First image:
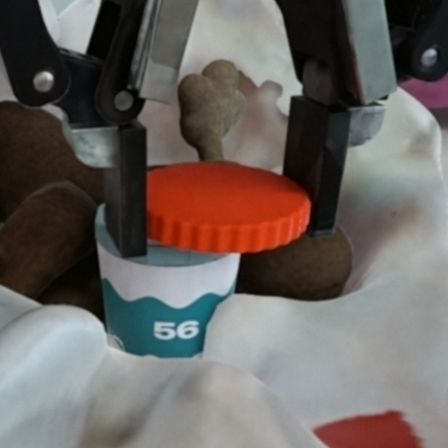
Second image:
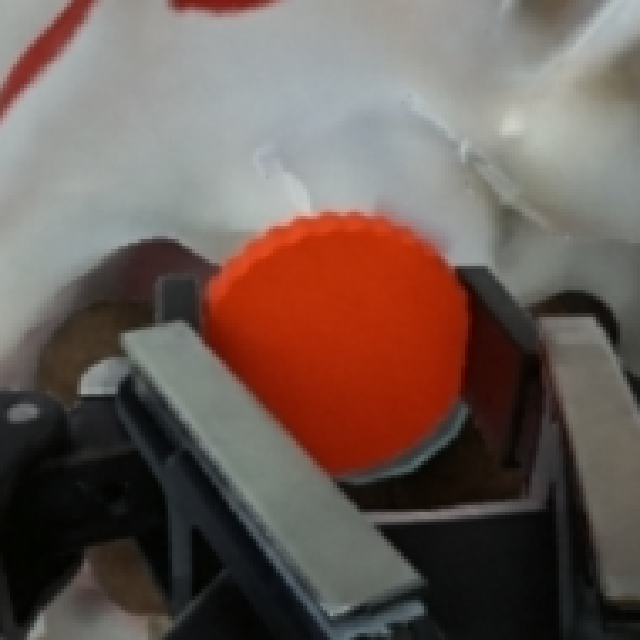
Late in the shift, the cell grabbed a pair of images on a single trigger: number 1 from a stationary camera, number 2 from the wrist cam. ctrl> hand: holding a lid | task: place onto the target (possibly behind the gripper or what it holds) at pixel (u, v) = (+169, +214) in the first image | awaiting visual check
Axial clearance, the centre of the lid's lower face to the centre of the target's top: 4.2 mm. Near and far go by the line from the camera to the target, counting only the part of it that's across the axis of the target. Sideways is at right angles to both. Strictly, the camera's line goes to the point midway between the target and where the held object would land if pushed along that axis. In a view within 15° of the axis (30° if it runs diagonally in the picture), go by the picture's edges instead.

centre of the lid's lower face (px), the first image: x=214, y=215
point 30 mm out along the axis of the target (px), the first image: x=170, y=119
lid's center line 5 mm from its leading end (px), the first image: x=215, y=199
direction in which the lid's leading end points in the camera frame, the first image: [0.02, 0.90, 0.43]
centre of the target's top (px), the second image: x=371, y=389
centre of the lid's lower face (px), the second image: x=331, y=340
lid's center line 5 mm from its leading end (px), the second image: x=335, y=353
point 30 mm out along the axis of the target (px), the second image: x=409, y=477
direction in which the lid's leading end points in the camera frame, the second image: [-0.02, -0.43, 0.90]
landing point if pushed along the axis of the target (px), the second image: x=326, y=330
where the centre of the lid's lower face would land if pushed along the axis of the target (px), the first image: x=214, y=228
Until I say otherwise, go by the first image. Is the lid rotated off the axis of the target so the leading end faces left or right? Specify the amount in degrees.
0°
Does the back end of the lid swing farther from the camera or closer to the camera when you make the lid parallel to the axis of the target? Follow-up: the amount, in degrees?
1° closer
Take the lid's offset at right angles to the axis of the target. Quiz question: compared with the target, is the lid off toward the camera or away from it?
Toward it
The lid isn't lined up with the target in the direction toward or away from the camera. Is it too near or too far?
Too near
